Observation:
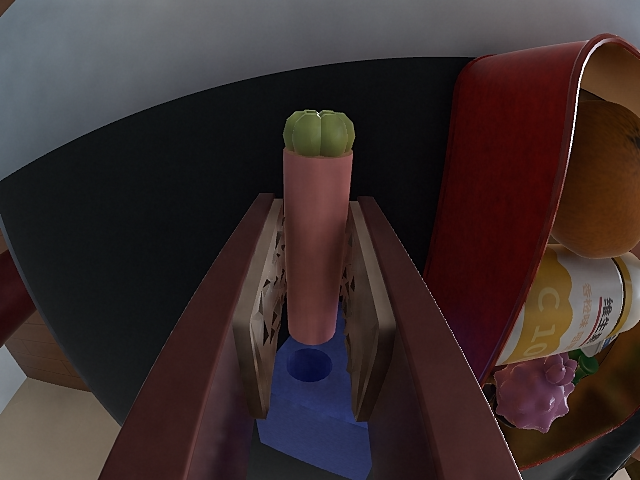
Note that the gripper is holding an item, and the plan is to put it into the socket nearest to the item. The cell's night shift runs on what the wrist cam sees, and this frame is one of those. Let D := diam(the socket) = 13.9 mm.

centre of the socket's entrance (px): (309,364)
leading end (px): (311,331)
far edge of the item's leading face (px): (312,315)
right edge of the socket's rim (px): (332,365)
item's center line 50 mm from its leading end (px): (318,139)
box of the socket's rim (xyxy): [285, 348, 332, 382]
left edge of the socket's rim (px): (285,363)
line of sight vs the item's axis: 43°
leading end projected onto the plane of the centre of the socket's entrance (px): (310,365)
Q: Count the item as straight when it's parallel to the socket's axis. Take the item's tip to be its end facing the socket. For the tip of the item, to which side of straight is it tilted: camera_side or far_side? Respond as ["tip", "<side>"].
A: ["tip", "far_side"]
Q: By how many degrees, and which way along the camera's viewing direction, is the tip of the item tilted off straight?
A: 6° away from the camera
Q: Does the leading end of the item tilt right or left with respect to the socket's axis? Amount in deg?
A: 0°
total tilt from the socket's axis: 6°
